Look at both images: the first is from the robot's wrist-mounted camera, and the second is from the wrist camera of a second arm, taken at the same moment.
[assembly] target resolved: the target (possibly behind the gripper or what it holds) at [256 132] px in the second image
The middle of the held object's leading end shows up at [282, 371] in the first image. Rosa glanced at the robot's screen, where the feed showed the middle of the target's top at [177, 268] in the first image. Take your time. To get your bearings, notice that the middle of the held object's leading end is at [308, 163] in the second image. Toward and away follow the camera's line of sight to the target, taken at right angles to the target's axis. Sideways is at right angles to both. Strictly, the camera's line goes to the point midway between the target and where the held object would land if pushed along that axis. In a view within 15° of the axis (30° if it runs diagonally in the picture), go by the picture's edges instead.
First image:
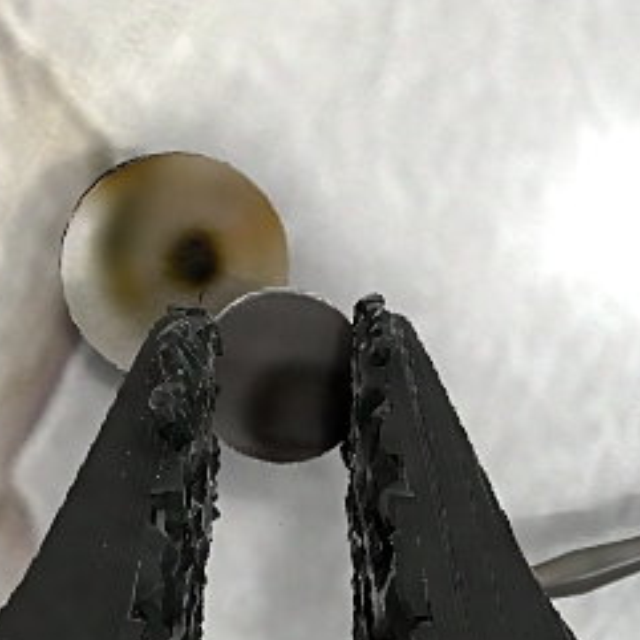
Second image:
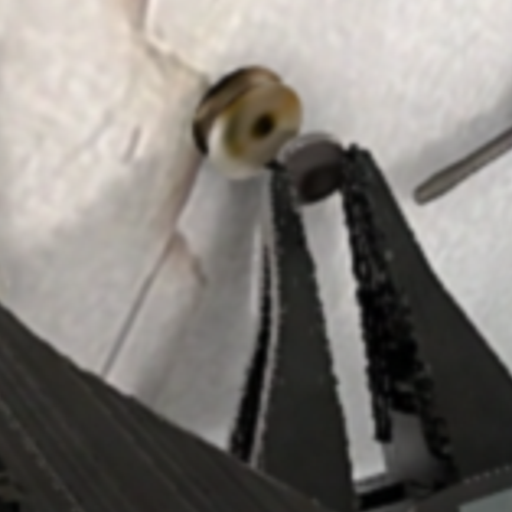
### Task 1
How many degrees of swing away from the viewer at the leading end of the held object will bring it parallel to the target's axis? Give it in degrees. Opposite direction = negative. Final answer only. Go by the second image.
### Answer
-8
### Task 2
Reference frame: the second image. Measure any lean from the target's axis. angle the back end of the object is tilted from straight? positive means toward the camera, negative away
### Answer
+8°
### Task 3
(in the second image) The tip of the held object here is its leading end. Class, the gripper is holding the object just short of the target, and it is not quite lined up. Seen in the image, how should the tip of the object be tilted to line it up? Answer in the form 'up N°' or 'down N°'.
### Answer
down 11°
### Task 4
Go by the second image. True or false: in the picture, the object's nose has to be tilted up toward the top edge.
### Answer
False
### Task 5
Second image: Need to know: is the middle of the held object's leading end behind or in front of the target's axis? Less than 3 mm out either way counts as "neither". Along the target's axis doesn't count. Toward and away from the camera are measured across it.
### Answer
Behind
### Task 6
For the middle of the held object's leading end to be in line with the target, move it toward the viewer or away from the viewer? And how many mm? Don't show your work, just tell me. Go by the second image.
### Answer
Toward, 13.3 mm
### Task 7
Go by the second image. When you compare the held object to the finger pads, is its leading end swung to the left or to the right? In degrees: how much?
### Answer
Can't tell exactly from this view: probably between 15 deg left and 26 deg right. I'd look again from closer, or from another side.
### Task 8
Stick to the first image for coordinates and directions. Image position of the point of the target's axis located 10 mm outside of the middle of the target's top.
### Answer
[192, 280]
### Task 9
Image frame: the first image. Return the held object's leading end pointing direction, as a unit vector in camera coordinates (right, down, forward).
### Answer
[0.07, 0.04, 1.00]
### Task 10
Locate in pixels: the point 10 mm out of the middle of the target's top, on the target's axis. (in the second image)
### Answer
[278, 155]
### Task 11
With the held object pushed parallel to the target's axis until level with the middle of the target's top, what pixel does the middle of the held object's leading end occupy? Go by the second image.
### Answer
[296, 150]
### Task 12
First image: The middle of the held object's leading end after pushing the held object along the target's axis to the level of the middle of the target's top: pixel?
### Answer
[269, 360]
